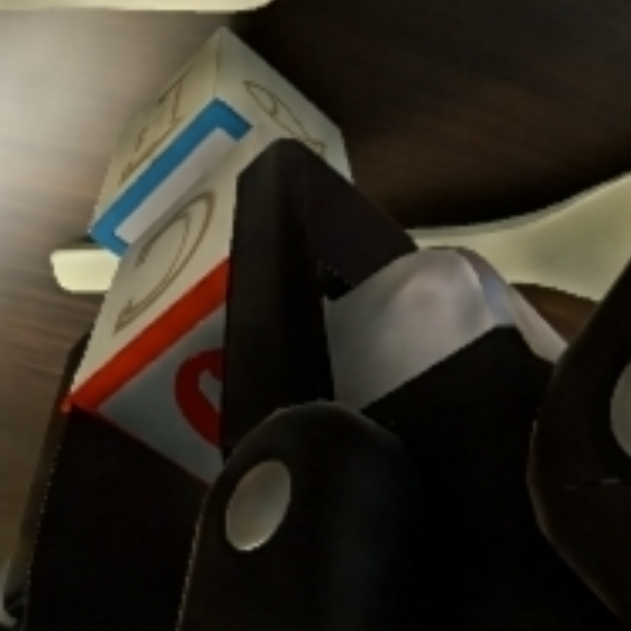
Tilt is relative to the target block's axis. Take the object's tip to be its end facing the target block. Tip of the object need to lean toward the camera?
Yes
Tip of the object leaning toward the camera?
No
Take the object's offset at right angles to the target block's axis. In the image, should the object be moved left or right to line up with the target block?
Left
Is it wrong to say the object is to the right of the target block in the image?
No
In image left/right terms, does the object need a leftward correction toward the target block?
Yes
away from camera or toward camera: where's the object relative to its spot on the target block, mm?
away from camera, 1.3 mm
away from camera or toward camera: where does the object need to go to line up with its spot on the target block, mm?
toward camera, 1.3 mm
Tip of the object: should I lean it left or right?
Left.
